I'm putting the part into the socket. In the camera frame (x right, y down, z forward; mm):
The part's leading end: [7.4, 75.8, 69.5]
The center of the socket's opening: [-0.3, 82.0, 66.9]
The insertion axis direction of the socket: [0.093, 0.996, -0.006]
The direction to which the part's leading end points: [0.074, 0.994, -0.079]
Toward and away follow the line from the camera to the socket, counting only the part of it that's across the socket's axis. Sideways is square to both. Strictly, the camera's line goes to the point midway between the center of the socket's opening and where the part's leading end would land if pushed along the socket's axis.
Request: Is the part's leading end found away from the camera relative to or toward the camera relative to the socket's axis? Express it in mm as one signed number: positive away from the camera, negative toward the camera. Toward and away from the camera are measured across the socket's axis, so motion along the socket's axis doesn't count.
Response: 2.1
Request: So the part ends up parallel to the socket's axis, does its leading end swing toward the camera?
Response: No
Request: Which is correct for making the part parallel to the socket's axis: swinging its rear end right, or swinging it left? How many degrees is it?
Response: Left, 1°
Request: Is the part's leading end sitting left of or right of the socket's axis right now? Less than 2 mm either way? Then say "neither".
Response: Right
